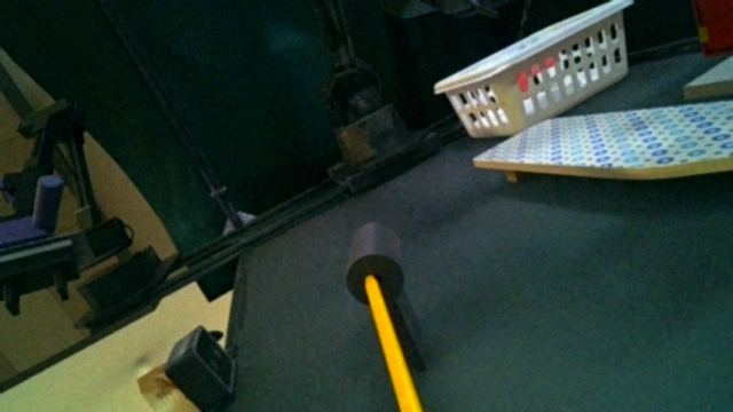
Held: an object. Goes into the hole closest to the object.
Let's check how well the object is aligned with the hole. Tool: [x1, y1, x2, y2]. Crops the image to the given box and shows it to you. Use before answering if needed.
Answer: [300, 230, 420, 350]
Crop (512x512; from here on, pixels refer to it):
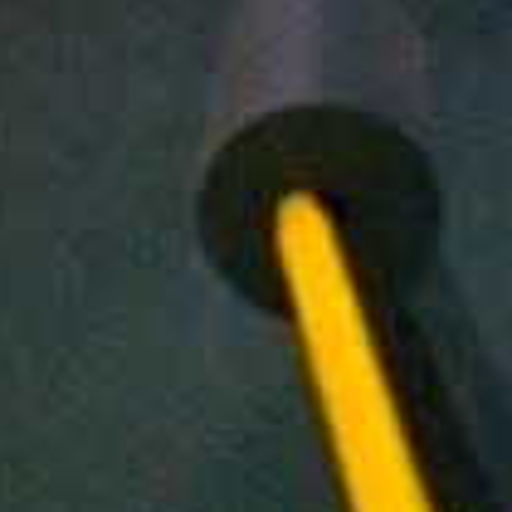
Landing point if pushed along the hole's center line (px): (293, 194)
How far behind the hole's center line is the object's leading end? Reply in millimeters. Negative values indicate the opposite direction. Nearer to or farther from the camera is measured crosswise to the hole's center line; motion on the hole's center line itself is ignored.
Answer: -2.9
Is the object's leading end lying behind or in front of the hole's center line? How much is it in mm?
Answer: In front, 2.9 mm
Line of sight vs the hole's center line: 27°
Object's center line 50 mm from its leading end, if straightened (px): (280, 429)
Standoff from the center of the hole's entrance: 1.1 mm
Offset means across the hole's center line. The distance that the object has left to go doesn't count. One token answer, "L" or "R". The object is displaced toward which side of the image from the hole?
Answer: L
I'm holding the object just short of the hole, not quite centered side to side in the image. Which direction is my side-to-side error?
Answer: Leftward.
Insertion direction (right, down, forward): [0.03, -0.29, 0.96]
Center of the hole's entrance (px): (318, 216)
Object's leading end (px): (293, 198)
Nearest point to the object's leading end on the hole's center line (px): (318, 220)
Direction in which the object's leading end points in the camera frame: [-0.14, -0.30, 0.94]
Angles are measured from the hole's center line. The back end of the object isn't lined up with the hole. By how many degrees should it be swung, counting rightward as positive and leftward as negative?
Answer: -10°
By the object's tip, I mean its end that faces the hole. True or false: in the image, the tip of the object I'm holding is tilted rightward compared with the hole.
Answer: False
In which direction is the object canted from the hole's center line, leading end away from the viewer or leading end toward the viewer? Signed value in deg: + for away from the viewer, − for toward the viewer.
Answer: -1
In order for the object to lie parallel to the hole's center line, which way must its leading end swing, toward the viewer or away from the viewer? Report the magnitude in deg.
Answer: Away, 1°
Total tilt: 10°
